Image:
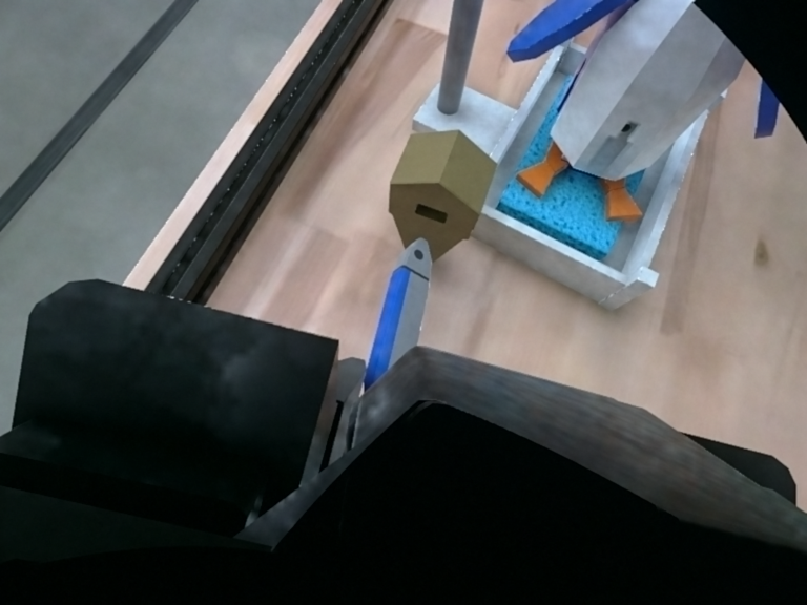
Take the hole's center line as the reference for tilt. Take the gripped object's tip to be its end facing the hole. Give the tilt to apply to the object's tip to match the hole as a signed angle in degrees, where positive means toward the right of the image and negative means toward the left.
+6°
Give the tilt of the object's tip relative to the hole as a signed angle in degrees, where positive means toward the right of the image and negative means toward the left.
-6°
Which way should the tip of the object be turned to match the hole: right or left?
Right
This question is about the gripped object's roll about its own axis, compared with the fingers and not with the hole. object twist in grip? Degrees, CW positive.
+22°
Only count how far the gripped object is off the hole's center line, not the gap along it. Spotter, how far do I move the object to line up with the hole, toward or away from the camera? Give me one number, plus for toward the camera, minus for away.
-5.7 mm
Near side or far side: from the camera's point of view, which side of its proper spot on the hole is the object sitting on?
Near side
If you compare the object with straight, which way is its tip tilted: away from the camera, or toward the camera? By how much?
Away from the camera, 12 degrees
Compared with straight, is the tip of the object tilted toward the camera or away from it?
The tip is tilted 12° away from the camera.
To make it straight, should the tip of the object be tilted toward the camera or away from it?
The tip should be tilted 12° toward the camera.
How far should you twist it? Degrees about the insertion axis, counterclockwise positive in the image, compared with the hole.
+27
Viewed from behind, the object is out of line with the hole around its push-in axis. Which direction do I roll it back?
Counterclockwise
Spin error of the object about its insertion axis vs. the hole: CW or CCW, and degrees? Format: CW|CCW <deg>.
CW 27
